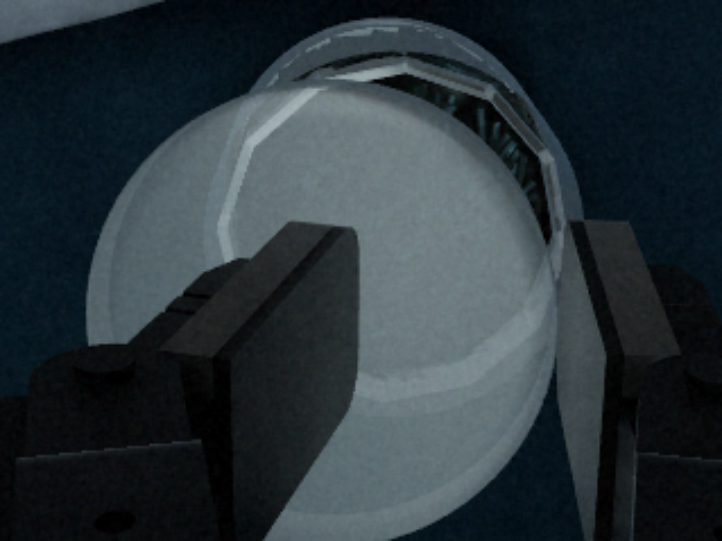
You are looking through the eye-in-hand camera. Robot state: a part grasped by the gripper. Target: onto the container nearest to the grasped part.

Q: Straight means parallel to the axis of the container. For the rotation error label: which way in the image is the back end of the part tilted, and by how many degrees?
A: Left, 4°
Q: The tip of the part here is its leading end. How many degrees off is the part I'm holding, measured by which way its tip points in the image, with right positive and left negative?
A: 4°
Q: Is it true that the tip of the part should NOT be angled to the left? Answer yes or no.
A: no
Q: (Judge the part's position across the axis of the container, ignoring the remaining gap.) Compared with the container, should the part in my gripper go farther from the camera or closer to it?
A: It should go closer to the camera.
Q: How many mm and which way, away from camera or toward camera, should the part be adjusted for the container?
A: 1.6 mm toward the camera.
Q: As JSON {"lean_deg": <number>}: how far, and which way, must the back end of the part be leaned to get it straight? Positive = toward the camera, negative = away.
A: {"lean_deg": -7}
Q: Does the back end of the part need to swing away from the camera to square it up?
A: Yes
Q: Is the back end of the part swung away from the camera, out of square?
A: No
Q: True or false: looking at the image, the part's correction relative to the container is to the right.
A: True
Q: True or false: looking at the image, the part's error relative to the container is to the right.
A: False
